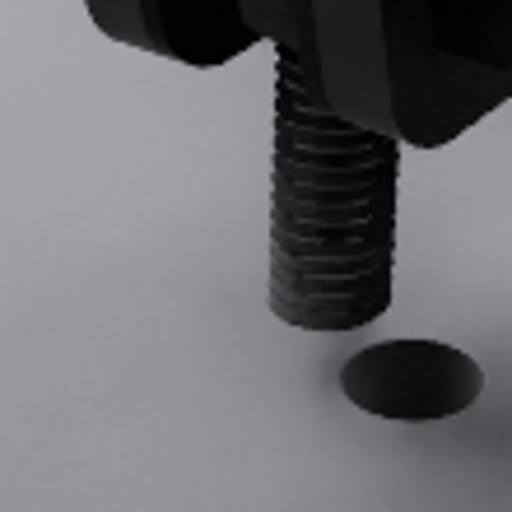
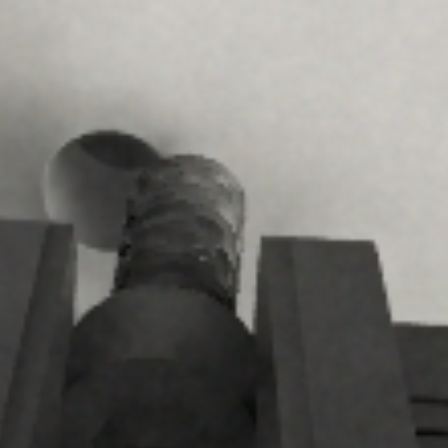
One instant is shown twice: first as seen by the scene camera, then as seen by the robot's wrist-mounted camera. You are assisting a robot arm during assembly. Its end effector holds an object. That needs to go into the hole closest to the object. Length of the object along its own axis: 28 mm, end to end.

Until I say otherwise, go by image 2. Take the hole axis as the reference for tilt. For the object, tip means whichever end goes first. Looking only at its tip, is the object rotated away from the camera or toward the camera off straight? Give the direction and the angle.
Toward the camera, 5°

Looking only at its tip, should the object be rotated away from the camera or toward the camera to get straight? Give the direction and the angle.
Away from the camera, 5°

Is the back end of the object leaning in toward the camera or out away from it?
away

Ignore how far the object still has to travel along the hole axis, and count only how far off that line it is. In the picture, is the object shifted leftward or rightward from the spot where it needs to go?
It's shifted rightward.

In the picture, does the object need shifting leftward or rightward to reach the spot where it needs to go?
It needs shifting leftward.

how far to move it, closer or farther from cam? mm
farther, 2 mm
